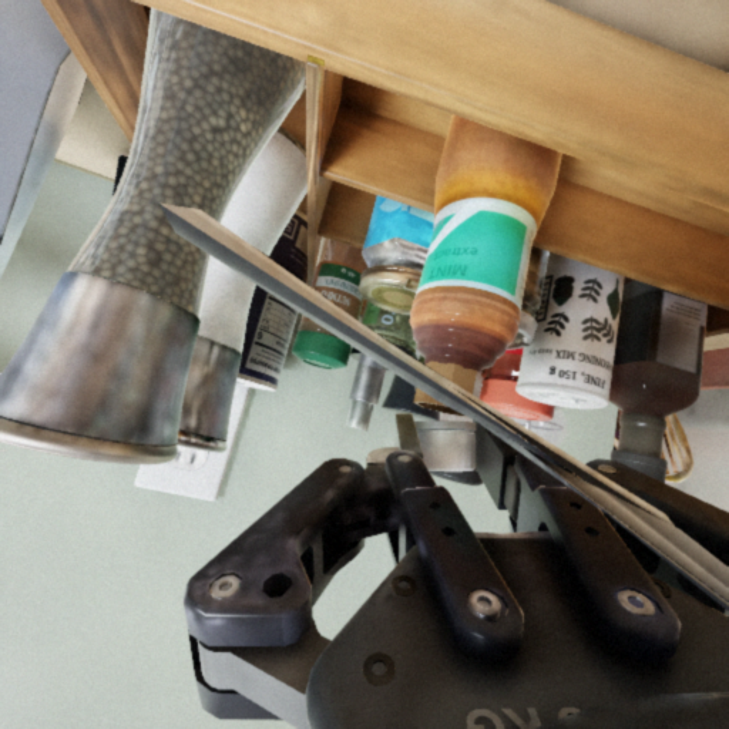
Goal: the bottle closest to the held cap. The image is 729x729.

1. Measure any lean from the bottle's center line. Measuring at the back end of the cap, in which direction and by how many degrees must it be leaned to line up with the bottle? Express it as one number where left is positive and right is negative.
+13°

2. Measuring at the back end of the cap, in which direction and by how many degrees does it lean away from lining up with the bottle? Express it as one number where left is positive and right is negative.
-13°

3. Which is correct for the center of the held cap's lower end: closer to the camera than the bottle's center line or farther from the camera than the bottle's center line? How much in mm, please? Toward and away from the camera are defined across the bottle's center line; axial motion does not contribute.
Unclear from this view: somewhere between 8.0 mm farther and 28.0 mm farther. I'd look again from closer, or from another side.

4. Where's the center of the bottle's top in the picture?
(443, 409)

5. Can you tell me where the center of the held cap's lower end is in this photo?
(440, 423)

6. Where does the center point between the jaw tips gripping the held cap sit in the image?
(440, 434)

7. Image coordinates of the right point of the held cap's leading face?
(476, 423)

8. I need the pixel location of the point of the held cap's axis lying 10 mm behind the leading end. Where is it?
(440, 447)

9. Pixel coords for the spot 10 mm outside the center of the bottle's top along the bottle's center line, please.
(438, 434)

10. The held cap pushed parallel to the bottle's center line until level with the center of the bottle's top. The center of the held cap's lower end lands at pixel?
(442, 412)

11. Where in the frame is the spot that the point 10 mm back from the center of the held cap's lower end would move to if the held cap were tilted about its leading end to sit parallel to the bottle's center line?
(435, 446)
